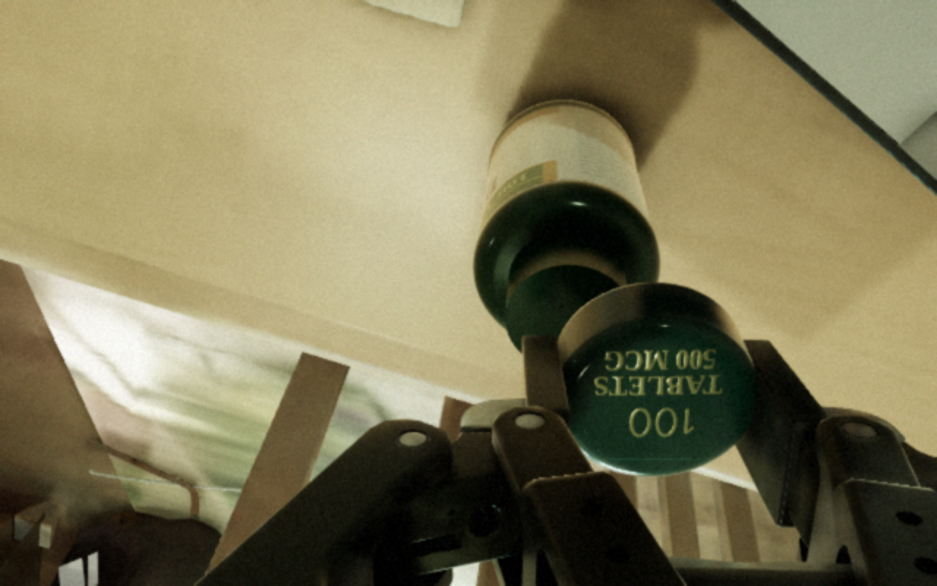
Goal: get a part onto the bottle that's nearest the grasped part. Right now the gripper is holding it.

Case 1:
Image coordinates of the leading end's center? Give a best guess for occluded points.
(646, 360)
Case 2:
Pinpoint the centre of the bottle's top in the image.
(568, 320)
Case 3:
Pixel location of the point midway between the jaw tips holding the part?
(640, 376)
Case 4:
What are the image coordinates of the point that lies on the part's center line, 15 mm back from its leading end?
(655, 405)
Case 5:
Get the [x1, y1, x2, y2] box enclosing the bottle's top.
[505, 264, 632, 370]
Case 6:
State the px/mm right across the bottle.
4.1
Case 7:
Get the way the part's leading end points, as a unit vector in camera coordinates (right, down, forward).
[0.08, -0.52, 0.85]
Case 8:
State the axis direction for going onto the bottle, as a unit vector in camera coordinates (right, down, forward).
[0.09, -0.51, 0.86]
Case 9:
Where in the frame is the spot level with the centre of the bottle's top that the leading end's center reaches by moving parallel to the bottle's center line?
(635, 301)
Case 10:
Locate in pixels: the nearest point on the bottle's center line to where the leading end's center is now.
(570, 379)
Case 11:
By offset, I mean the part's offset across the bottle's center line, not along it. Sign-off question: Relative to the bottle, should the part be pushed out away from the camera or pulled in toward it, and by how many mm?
Out away from the camera, 3 mm
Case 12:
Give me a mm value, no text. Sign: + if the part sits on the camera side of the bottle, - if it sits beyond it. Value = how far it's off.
3
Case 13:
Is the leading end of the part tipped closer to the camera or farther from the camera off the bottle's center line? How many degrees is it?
Closer, 1 degree
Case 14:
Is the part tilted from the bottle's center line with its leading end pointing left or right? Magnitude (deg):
0 degrees
